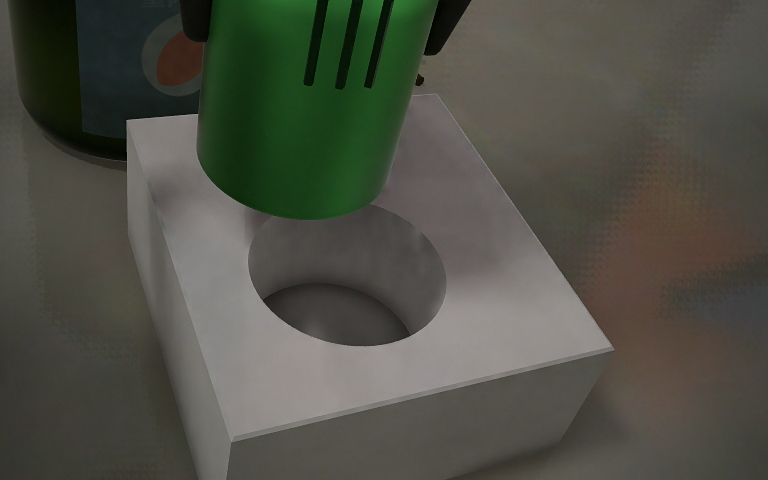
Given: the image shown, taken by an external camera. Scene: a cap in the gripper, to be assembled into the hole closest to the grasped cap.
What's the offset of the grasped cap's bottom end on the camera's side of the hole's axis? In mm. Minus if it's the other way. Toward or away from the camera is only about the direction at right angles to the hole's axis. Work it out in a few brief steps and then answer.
Leading end at (294, 153), hole at (349, 266)
Gap along the axis ≈ 19.4 mm
Pushed straight in, it lands at (283, 227)
Its miss has a component of 26.1 px farther from the camera
Scale that way ≈ 3.5 px/mm
Offset = 26.1 / 3.5 = 7.5 mm
=> -7.5

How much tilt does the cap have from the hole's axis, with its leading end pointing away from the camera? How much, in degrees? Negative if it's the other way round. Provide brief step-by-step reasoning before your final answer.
If it were straight, the cap would be seen about 51° from end-on
It's seen about 51° from end-on
Its upper end leans 51 - 51 = 0°
=> 0

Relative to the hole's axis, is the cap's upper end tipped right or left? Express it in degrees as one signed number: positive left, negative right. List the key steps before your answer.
Leading end at (294, 153)
30 mm back along its center line: (319, 15)
If it were straight, that would be at (317, 14)
The difference has a component of 2.4 px right
At about 6.09 px/mm, that's 2.4 / 6.09 = 0.4 mm
Its upper end leans asin(0.4 / 30) = 1° that way, so its leading end points left
=> -1

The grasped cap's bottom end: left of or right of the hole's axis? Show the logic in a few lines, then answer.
Leading end at (294, 153), hole at (349, 266)
Gap along the axis ≈ 19.4 mm
Pushed straight in, it lands at (283, 227)
Its miss has a component of 72.4 px left
Scale that way ≈ 4.98 px/mm
Offset = 72.4 / 4.98 = 14.5 mm
=> Left
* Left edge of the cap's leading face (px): (198, 133)
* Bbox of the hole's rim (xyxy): [248, 198, 446, 346]
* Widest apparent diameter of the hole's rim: 201 px
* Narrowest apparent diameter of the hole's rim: 144 px
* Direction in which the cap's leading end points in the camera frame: [-0.20, 0.70, 0.69]
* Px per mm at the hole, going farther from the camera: 3.6
